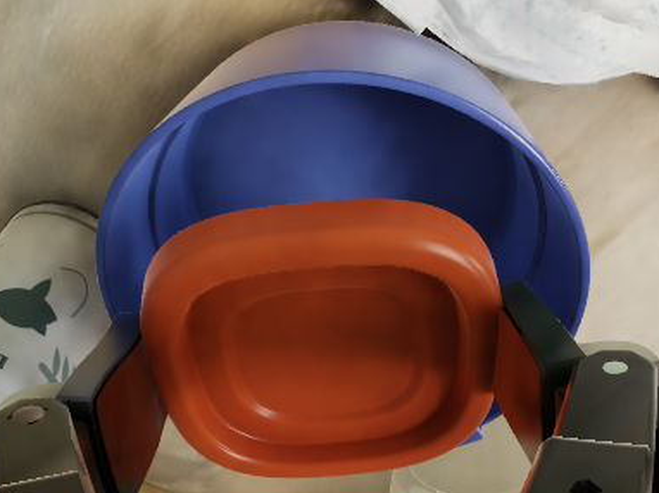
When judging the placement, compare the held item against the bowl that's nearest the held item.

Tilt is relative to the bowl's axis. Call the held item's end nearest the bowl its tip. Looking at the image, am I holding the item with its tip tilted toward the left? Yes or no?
Yes
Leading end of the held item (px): (325, 346)
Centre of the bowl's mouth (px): (338, 310)
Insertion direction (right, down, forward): [0.02, -0.50, 0.87]
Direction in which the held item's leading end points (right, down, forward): [-0.08, -0.49, 0.87]
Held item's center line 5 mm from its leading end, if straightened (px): (323, 365)
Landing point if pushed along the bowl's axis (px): (329, 308)
